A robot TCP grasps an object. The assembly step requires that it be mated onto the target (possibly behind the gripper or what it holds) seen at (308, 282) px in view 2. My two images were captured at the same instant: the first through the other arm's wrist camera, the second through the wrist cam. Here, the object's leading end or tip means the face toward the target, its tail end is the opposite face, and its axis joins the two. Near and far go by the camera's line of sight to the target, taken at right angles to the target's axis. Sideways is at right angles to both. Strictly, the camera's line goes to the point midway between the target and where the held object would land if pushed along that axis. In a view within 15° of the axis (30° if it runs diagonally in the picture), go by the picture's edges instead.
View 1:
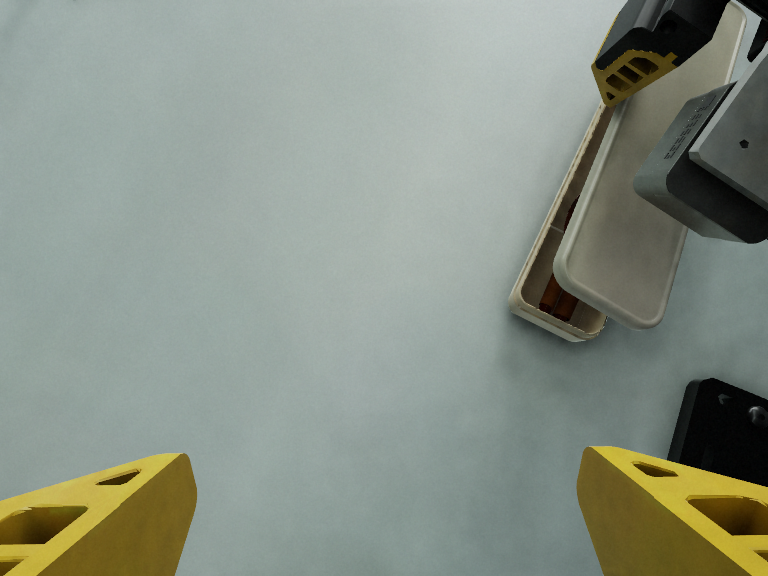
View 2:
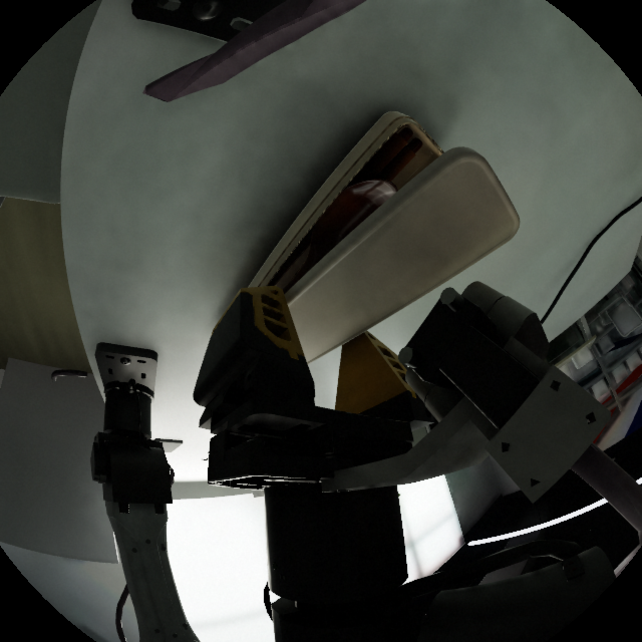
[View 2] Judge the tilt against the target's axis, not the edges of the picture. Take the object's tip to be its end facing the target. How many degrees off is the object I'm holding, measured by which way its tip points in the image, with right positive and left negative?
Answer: 12°
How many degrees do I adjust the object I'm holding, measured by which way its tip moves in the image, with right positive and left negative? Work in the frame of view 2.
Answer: -12°
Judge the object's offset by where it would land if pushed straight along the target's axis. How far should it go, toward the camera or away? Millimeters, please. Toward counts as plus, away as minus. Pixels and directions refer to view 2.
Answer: -2.1 mm
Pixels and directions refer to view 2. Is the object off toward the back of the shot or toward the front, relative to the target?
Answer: Toward the front
